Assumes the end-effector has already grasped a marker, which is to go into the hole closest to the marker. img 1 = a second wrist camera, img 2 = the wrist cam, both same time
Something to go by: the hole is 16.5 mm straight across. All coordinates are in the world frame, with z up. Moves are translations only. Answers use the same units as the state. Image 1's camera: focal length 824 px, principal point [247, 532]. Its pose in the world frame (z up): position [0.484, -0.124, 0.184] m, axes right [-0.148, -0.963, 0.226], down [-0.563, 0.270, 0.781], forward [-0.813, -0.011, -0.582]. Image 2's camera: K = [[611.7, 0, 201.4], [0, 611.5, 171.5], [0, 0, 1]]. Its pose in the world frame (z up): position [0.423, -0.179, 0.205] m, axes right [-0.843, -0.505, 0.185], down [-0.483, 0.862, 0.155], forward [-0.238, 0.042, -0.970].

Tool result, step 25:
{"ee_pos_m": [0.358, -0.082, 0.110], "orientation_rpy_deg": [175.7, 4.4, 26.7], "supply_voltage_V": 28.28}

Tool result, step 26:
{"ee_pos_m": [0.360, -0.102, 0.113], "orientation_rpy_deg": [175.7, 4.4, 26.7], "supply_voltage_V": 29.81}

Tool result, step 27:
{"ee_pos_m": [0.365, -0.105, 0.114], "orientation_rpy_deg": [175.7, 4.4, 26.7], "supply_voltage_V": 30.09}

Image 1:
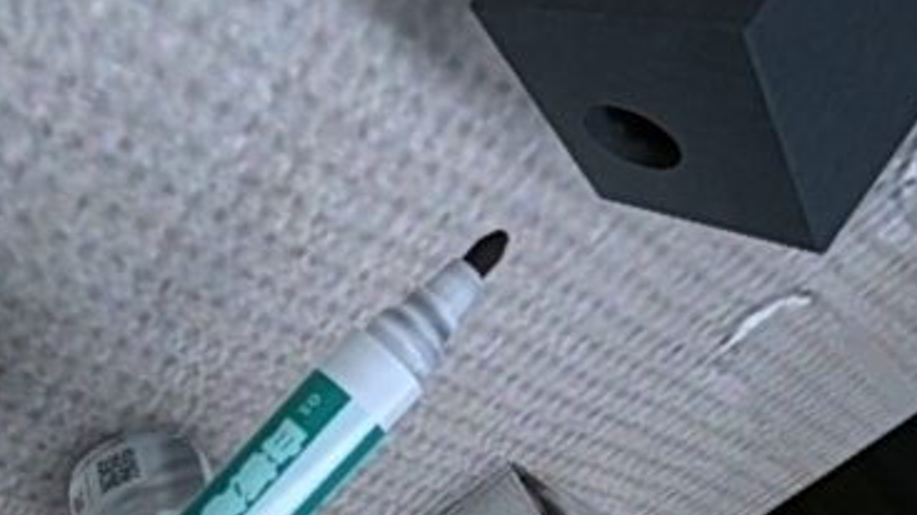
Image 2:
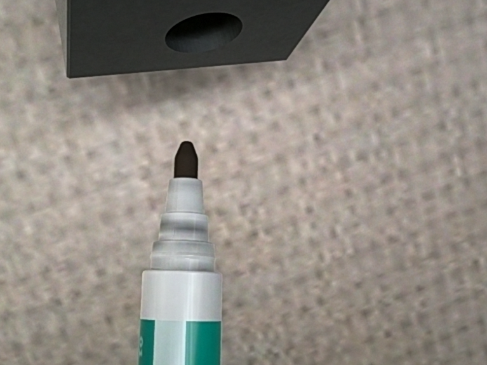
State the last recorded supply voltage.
30.09 V
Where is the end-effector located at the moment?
[0.365, -0.105, 0.114]
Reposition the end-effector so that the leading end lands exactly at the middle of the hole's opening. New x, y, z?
[0.373, -0.126, 0.110]
